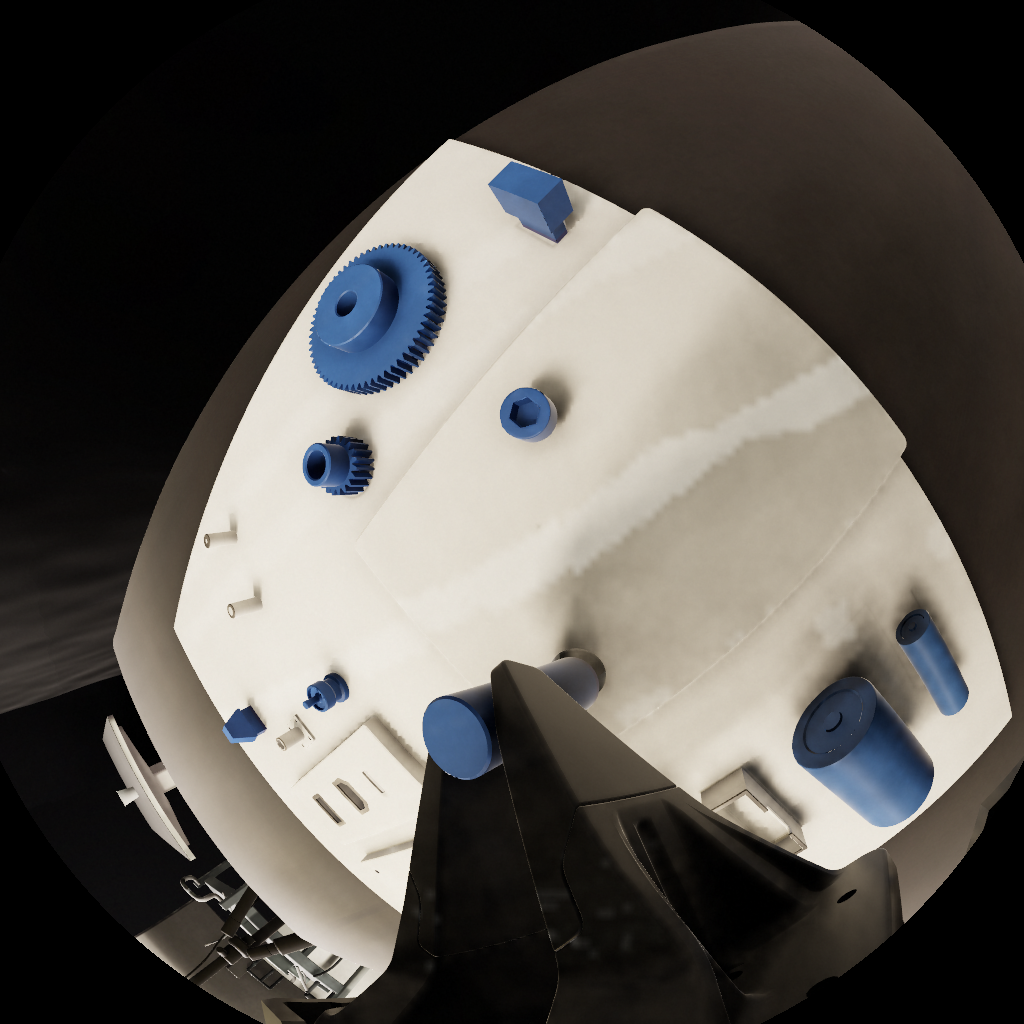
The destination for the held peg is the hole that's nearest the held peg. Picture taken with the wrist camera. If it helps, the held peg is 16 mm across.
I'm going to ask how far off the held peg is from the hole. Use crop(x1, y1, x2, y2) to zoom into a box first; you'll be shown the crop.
crop(410, 580, 730, 900)
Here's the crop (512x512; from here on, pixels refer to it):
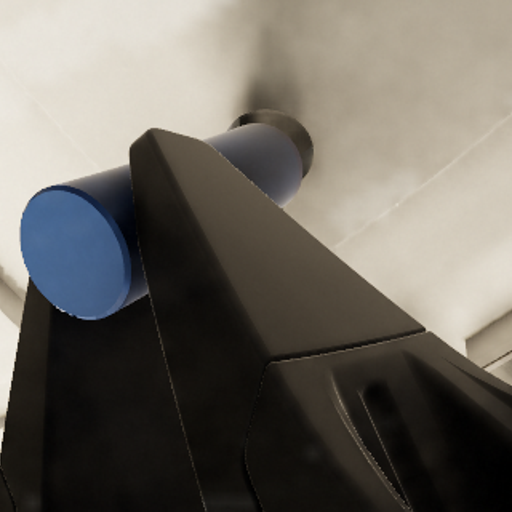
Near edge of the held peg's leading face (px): [278, 128]
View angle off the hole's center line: 29°
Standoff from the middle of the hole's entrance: 7.1 mm
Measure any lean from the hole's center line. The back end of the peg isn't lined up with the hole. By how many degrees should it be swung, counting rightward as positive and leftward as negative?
+18°
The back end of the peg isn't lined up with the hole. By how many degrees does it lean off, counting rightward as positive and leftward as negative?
-18°
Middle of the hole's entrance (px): [267, 151]
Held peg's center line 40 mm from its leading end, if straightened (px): [192, 316]
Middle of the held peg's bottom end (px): [260, 167]
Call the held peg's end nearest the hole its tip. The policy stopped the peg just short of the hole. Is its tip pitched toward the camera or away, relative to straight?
Its tip is pitched away from the camera.
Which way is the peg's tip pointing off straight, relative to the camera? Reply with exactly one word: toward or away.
away
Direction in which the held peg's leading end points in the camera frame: [0.55, 0.17, 0.82]
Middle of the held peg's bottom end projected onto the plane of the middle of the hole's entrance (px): [267, 149]
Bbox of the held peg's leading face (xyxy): [219, 122, 303, 211]
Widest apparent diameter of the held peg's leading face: 90 px
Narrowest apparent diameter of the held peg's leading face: 82 px
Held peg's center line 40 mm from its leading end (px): [118, 234]
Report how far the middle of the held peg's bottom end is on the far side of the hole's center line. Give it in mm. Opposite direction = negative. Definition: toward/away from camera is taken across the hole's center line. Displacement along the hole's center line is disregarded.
-0.4
